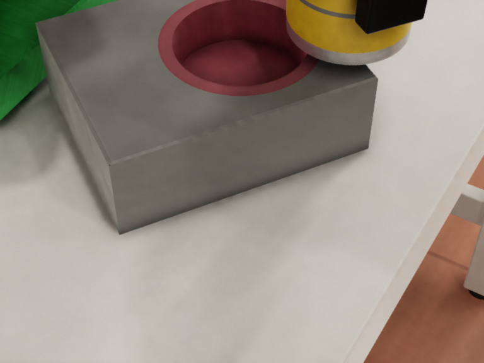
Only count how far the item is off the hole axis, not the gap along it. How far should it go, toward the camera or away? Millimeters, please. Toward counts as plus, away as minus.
+4.9 mm
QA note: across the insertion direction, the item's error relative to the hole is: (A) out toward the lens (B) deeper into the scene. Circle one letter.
B
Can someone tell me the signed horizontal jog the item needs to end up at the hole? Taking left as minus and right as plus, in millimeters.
-32.4 mm
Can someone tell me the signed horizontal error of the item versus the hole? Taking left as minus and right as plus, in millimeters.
+32.4 mm
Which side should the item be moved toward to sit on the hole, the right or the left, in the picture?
left
